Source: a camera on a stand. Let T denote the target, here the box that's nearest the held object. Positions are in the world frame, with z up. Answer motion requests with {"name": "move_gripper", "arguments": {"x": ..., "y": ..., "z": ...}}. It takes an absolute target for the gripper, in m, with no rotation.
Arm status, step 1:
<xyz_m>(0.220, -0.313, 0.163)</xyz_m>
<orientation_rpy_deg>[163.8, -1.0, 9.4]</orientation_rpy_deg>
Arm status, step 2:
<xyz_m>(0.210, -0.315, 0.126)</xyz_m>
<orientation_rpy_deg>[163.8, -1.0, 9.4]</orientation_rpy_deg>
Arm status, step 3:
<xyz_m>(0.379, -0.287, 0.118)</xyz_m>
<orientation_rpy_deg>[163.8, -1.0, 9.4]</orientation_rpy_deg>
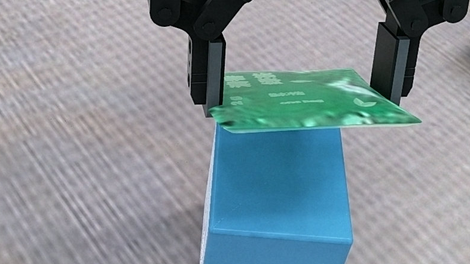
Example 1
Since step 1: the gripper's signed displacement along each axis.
(0.159, 0.026, -0.045)

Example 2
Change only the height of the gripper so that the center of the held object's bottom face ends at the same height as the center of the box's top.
{"name": "move_gripper", "arguments": {"x": 0.379, "y": -0.287, "z": 0.073}}

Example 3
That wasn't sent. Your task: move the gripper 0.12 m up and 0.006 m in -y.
{"name": "move_gripper", "arguments": {"x": 0.379, "y": -0.293, "z": 0.238}}
